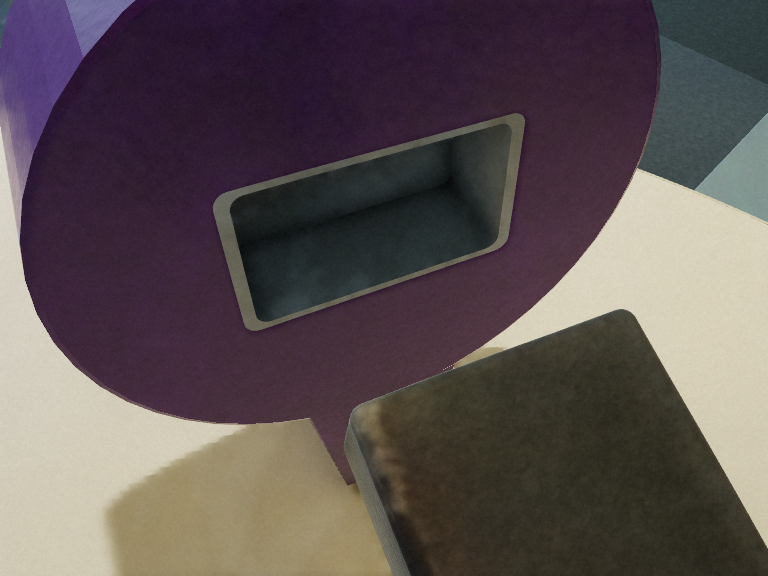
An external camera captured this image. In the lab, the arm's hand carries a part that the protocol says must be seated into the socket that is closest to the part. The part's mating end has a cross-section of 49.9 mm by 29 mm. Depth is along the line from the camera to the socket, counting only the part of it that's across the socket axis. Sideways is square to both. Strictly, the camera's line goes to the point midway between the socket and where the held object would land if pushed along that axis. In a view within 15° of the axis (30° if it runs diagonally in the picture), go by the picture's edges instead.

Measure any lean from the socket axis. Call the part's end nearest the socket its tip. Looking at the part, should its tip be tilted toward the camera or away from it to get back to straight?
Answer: away
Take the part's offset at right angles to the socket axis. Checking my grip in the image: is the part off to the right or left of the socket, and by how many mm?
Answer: Right, 0.7 mm
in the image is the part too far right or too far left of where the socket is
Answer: too far right
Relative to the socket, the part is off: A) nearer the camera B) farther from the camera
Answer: B
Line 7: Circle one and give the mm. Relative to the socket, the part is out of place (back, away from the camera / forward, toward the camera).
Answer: Back, away from the camera, 2.8 mm
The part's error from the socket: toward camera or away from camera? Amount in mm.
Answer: Away from camera, 2.8 mm.
